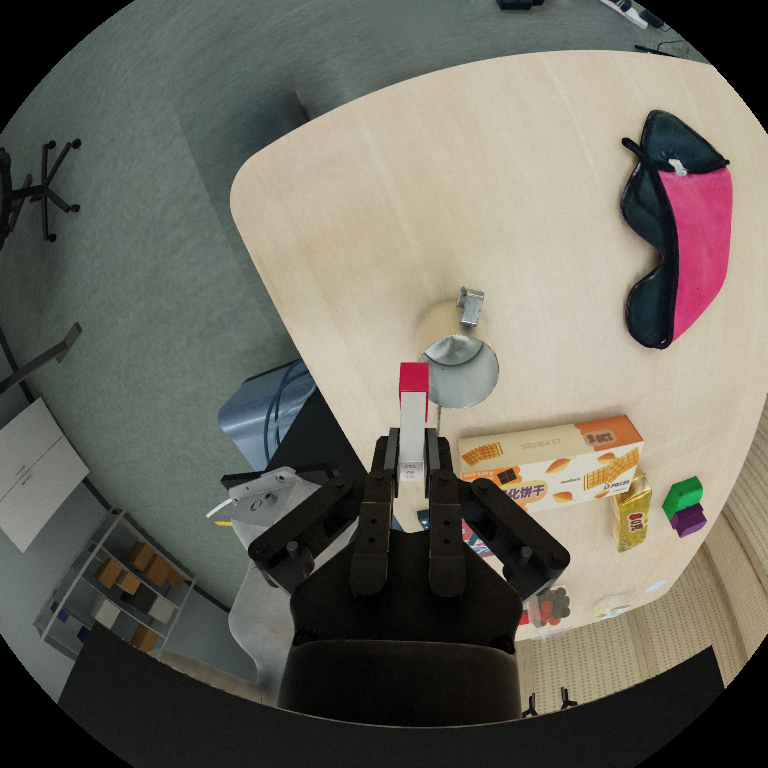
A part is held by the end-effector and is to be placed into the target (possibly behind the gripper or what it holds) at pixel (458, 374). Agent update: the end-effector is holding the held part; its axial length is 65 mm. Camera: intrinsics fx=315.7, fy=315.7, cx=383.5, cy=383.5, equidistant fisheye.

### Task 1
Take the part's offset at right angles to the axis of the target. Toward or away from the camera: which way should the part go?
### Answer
Away from the camera
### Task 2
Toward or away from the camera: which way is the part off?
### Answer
Toward the camera
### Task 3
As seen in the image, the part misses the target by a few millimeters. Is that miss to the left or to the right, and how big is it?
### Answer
To the left, 30.5 mm
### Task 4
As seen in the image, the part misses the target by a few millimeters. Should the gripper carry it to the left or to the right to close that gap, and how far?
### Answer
To the right, 30.5 mm
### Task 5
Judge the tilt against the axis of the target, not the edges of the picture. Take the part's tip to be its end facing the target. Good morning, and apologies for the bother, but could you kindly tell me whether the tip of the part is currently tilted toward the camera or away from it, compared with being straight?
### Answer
Toward
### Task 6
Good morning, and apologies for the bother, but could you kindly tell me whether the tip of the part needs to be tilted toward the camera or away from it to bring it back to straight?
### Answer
Away
